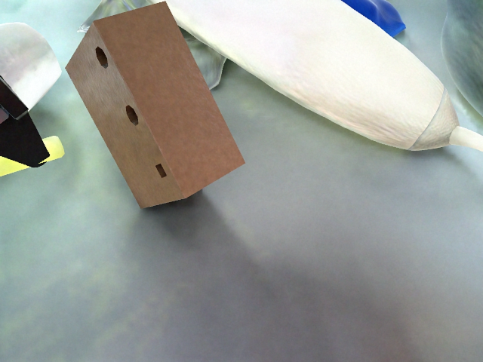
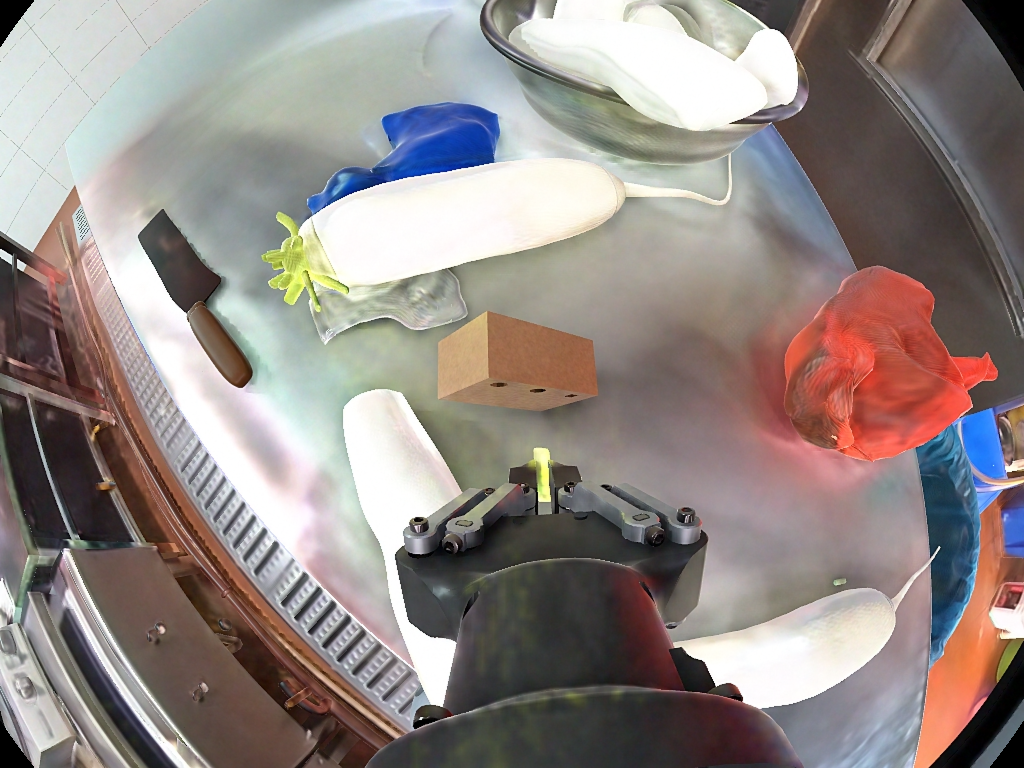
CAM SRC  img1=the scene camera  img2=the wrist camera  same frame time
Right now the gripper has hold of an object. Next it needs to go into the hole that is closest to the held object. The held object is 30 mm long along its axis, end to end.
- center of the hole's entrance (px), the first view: (132, 115)
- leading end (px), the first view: (61, 145)
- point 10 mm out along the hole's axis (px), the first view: (111, 124)
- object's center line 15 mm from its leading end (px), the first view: (22, 156)
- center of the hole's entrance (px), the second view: (537, 390)
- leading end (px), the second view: (540, 447)
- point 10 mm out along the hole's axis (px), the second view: (538, 408)
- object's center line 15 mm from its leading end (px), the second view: (541, 474)
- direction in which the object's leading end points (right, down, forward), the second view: [-0.02, -0.92, 0.39]
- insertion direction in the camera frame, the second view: [-0.04, -0.97, 0.26]
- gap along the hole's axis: 32 mm
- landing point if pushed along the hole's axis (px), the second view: (537, 390)
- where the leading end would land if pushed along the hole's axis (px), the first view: (132, 115)
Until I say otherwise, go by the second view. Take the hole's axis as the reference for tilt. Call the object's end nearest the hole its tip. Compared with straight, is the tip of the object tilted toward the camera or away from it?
The tip is tilted 8.1° away from the camera.
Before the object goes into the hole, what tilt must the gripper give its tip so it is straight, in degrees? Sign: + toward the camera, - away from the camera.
+8.1°
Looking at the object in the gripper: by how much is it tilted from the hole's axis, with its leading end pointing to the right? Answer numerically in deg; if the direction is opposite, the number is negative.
0.4
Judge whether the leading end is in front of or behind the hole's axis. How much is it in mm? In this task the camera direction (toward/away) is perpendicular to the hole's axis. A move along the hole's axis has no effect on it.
0 mm
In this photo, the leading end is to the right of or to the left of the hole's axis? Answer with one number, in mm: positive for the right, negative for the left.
0
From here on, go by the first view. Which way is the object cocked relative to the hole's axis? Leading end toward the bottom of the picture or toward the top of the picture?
down
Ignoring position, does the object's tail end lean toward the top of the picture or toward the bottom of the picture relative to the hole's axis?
up
